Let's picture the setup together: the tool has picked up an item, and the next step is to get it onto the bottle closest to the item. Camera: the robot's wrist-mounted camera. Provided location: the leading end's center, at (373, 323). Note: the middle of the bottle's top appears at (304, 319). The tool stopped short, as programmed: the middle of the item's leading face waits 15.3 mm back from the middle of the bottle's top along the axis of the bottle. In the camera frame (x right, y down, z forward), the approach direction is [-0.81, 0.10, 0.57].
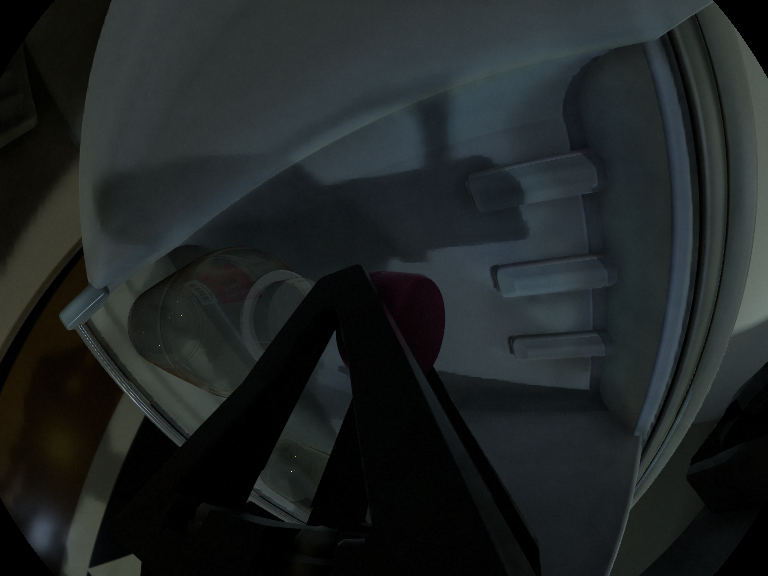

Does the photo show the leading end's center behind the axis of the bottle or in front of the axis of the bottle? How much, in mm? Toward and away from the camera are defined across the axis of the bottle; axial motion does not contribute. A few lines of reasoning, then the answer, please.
Leading end at (373, 323), bottle at (304, 319)
Gap along the axis ≈ 15.3 mm
Pushed straight on, it lands at (336, 324)
Its miss has a component of 31.3 px away from the viewer
Scale that way ≈ 2.38 px/mm
Offset = 31.3 / 2.38 = 13.2 mm
So: 13.2 mm behind

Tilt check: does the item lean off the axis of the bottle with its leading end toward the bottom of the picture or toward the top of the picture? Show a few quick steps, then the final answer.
Leading end at (373, 323)
10 mm back along its center line: (401, 329)
If it were straight, that would be at (402, 322)
The difference has a component of 6.8 px toward the bottom of the picture
At about 3.67 px/mm, that's 6.8 / 3.67 = 1.9 mm
Its rear end leans asin(1.9 / 10) = 11° that way, so its leading end points toward the top of the picture
So: Up

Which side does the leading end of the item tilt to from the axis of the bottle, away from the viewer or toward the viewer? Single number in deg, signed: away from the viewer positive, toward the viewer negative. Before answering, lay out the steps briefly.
Leading end at (373, 323)
10 mm back along its center line: (401, 329)
If it were straight, that would be at (402, 322)
The difference has a component of 0.6 px toward the viewer
At about 1.96 px/mm, that's 0.6 / 1.96 = 0.3 mm
Its rear end leans asin(0.3 / 10) = 2° that way, so its leading end points away from the viewer
So: 2

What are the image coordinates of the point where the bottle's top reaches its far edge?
(334, 319)

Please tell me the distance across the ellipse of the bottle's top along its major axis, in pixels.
86

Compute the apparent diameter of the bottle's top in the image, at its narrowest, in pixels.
66

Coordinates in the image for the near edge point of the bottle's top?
(268, 320)

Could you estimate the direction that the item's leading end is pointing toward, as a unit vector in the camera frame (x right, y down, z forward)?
[-0.79, -0.08, 0.61]
